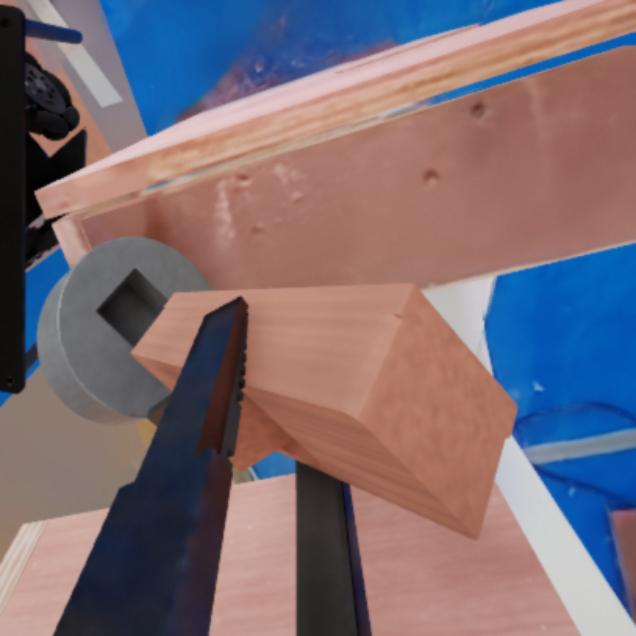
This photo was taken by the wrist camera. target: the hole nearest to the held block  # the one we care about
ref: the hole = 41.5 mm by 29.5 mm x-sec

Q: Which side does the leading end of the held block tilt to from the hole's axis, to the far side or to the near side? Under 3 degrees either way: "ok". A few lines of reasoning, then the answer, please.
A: Leading end at (188, 354)
50 mm back along its center line: (265, 370)
If it were straight, that would be at (272, 319)
The difference has a component of 24.2 px to the near side
At about 2.49 px/mm, that's 24.2 / 2.49 = 9.7 mm
Its back end leans asin(9.7 / 50) = 11° that way, so its leading end points to the far side
=> Far side
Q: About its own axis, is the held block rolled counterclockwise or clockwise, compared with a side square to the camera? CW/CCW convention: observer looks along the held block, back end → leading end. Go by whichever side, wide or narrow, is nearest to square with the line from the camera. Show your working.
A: Across its leading end, its midline runs from (166, 386) to (209, 324)
Square to the camera, that would run from (180, 393) to (196, 317)
So it's rolled about 26° clockwise
=> Clockwise
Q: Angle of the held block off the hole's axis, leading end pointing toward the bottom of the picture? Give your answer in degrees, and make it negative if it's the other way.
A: -13
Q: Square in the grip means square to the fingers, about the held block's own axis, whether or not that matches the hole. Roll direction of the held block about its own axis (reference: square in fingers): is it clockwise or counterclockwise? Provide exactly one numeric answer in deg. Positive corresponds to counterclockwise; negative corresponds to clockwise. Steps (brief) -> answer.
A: Across its leading end, its midline runs from (166, 386) to (209, 324)
Square in the fingers, that would run from (162, 382) to (212, 328)
So it's rolled about 10° counterclockwise
=> 10
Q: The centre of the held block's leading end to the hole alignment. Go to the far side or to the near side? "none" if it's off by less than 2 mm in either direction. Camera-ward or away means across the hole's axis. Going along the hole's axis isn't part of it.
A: Far side
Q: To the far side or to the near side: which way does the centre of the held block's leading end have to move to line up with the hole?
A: Far side
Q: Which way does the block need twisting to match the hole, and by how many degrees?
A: Clockwise, 4°
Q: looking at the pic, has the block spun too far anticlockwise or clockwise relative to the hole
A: anticlockwise
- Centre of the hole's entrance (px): (148, 319)
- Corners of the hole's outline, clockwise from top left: (135, 267), (195, 326), (162, 375), (95, 311)
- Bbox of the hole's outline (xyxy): [95, 267, 195, 375]
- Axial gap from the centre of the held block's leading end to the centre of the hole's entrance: 35.8 mm
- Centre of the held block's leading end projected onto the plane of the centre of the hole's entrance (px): (146, 371)
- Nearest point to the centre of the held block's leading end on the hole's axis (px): (188, 295)
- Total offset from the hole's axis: 23.3 mm
